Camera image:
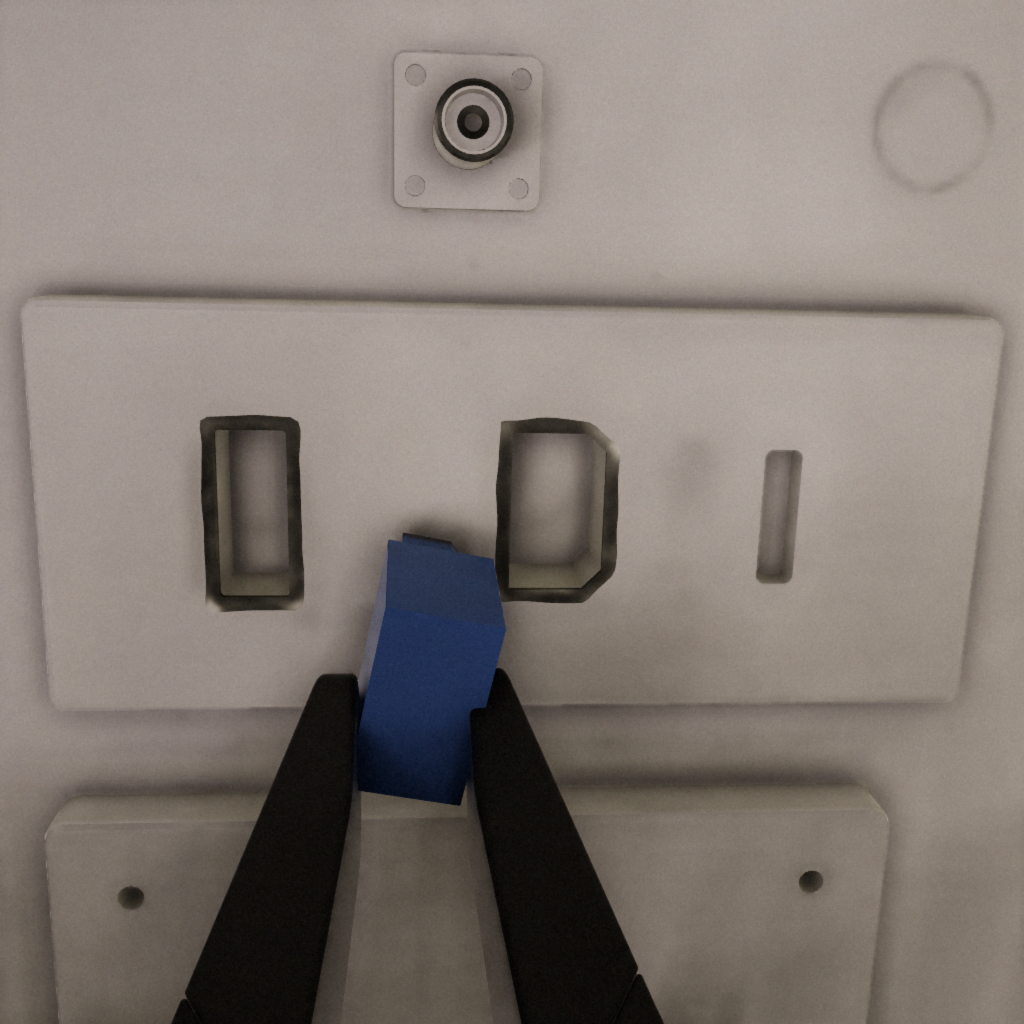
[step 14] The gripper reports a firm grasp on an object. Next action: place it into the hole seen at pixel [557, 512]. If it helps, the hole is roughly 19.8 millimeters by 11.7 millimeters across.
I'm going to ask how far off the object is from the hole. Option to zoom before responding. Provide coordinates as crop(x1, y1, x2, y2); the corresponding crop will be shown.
crop(210, 370, 720, 880)
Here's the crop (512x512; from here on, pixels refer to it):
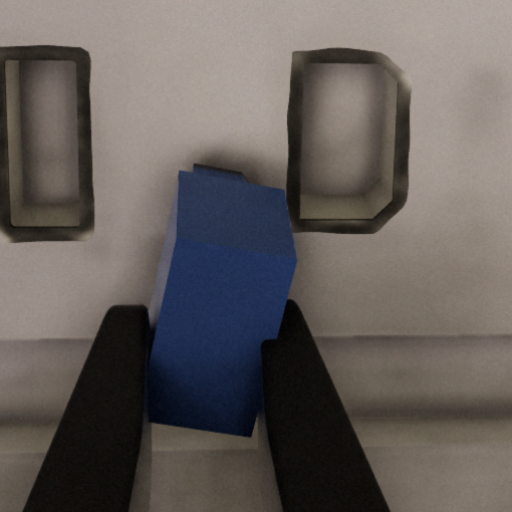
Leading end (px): x=212, y=231
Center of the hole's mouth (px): x=349, y=143
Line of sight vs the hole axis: 16°
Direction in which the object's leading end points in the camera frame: [-0.09, -0.35, 0.93]
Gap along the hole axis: 1.7 mm
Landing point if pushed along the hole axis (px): x=212, y=226
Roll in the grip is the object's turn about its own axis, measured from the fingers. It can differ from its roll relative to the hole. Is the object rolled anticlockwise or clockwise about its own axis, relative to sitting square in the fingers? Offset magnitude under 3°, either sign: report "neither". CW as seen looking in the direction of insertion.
Clockwise
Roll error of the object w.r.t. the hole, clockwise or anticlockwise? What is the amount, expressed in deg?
Clockwise, 11°
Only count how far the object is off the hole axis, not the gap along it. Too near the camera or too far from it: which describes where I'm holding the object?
Too far from it.
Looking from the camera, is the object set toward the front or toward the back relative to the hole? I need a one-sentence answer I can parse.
It is set toward the back.
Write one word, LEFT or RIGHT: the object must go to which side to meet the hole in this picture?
RIGHT
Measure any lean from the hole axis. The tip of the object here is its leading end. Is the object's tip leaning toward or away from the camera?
It's leaning toward the camera.
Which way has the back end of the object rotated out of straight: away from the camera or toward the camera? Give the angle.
Away from the camera, 7°
